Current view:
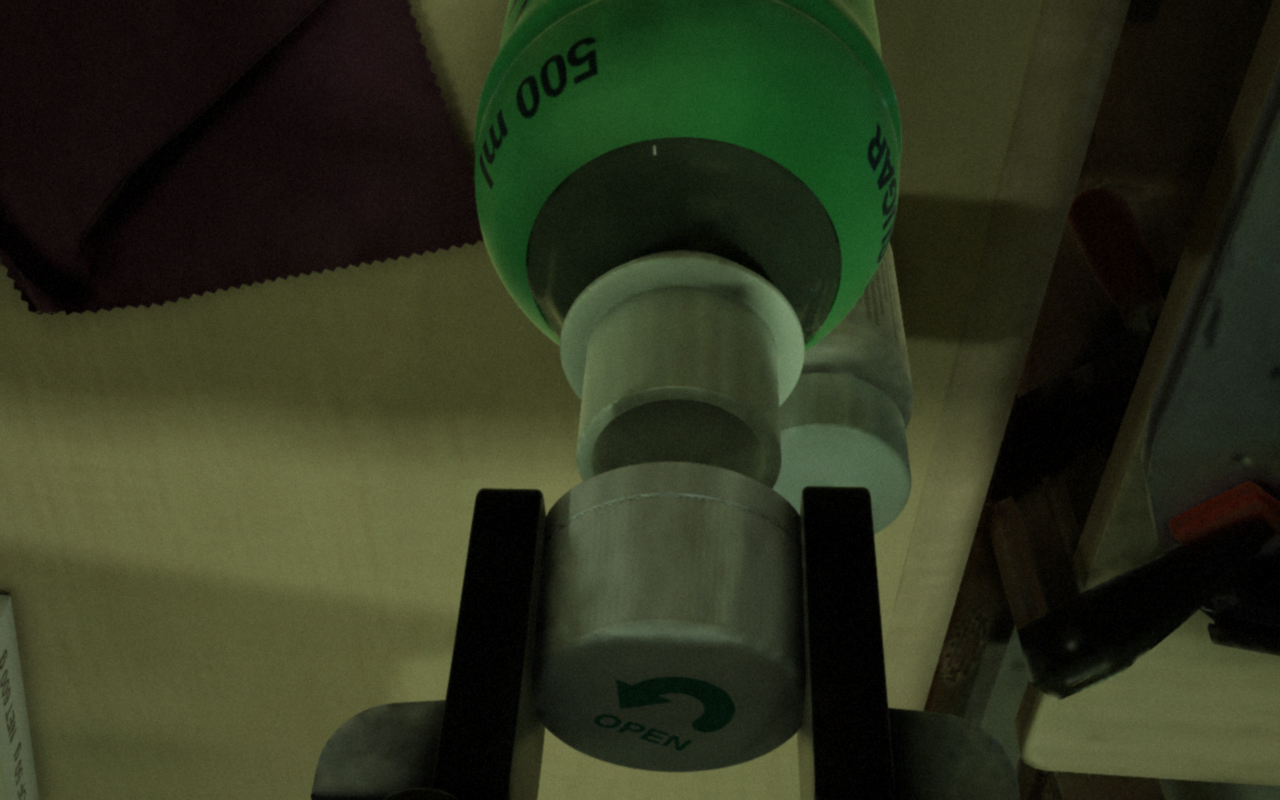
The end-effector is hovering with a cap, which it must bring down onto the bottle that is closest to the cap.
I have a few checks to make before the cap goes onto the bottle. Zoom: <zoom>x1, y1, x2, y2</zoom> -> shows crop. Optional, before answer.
<zoom>410, 170, 1040, 800</zoom>
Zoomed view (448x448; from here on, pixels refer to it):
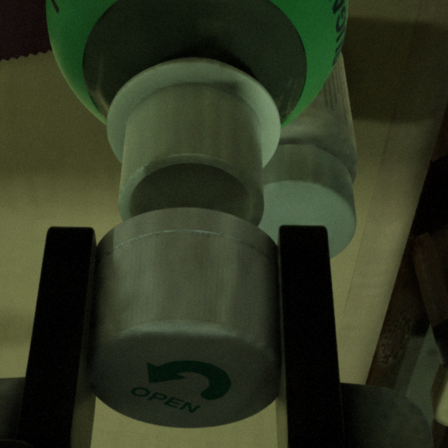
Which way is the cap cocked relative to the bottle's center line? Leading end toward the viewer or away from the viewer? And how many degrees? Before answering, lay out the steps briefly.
If it were straight, the cap would be seen about 49° from end-on
It's seen about 53° from end-on
Its back end leans 53 - 49 = 4° away from the viewer, so its leading end points toward the viewer
Final answer: toward, 4°
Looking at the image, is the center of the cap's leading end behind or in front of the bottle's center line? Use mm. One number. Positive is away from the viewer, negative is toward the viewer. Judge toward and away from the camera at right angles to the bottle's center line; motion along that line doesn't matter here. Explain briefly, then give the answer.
Leading end at (187, 268), bottle at (190, 208)
Gap along the axis ≈ 15.0 mm
Pushed straight on, it lands at (189, 201)
Its miss has a component of 7.0 px toward the viewer
Scale that way ≈ 4.08 px/mm
Offset = 7.0 / 4.08 = 1.7 mm
Final answer: -1.7
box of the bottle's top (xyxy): [117, 154, 264, 257]
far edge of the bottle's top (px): (189, 257)
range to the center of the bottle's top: 17.3 cm
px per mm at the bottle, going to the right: 5.8
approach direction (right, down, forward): [0.04, -0.68, 0.73]
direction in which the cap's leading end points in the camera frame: [0.04, -0.73, 0.68]
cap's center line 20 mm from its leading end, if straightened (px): (184, 372)
